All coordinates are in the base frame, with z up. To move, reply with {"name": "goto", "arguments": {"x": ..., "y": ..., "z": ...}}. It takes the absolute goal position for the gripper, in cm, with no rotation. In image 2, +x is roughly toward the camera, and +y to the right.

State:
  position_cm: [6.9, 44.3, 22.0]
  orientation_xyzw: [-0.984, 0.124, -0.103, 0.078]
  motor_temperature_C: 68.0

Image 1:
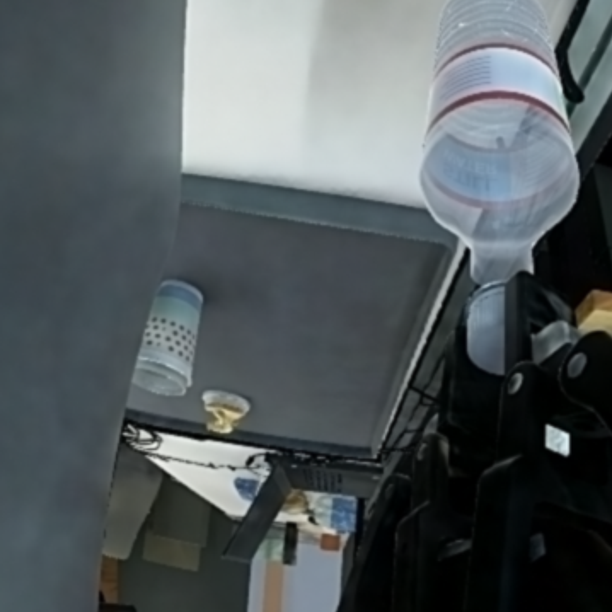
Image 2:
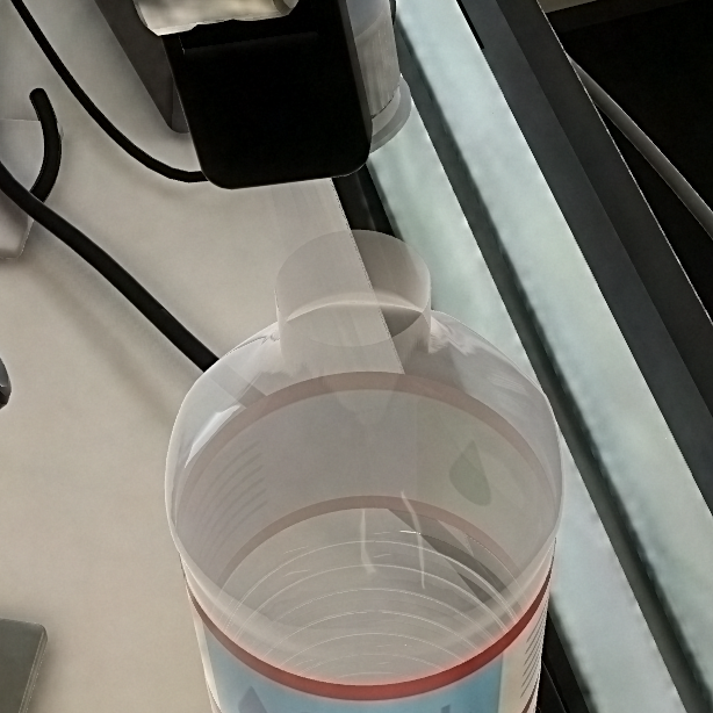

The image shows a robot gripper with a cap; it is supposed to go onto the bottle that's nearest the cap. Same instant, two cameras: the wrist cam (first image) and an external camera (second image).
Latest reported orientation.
[-0.984, 0.124, -0.103, 0.078]

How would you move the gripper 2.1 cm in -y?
{"name": "goto", "arguments": {"x": 6.9, "y": 42.2, "z": 22.0}}

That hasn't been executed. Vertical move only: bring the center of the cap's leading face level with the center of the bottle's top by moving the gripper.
{"name": "goto", "arguments": {"x": 6.9, "y": 44.3, "z": 18.5}}
